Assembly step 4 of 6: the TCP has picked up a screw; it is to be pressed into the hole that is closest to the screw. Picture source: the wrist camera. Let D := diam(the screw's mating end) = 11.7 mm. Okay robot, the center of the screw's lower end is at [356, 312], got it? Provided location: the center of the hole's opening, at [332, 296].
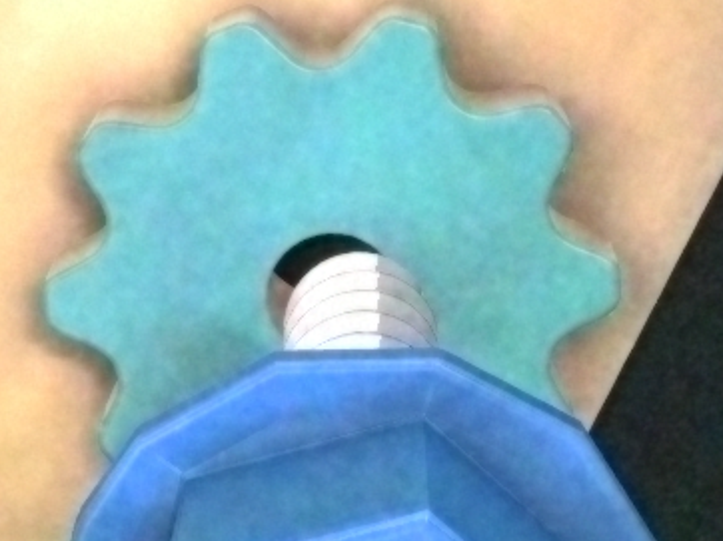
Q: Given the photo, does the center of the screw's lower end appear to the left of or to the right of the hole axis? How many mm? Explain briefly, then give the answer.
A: Leading end at [356, 312], hole at [332, 296]
Gap along the axis ≈ 32.9 mm
Pushed straight in, it lands at [356, 201]
Its miss has a component of 22.1 px to the right
Scale that way ≈ 10.91 px/mm
Offset = 22.1 / 10.91 = 2.0 mm
Answer: Right, 2.0 mm

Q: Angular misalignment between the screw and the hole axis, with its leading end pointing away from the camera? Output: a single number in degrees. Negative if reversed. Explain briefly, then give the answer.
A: Leading end at [356, 312]
30 mm back along its center line: [356, 486]
If it were straight, that would be at [356, 454]
The difference has a component of 32.5 px further from the camera
At about 14.35 px/mm, that's 32.5 / 14.35 = 2.3 mm
Its back end leans asin(2.3 / 30) = 4° that way, so its leading end points nearer to the camera
Answer: -4

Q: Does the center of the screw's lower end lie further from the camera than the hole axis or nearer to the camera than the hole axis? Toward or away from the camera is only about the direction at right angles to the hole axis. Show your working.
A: Leading end at [356, 312], hole at [332, 296]
Gap along the axis ≈ 32.9 mm
Pushed straight in, it lands at [356, 201]
Its miss has a component of 95.9 px nearer to the camera
Scale that way ≈ 10.46 px/mm
Offset = 95.9 / 10.46 = 9.2 mm
Answer: Nearer

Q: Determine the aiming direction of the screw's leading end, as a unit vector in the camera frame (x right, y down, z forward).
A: [0.03, -0.38, 0.92]

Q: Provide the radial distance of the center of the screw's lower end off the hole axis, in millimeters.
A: 9.4 mm
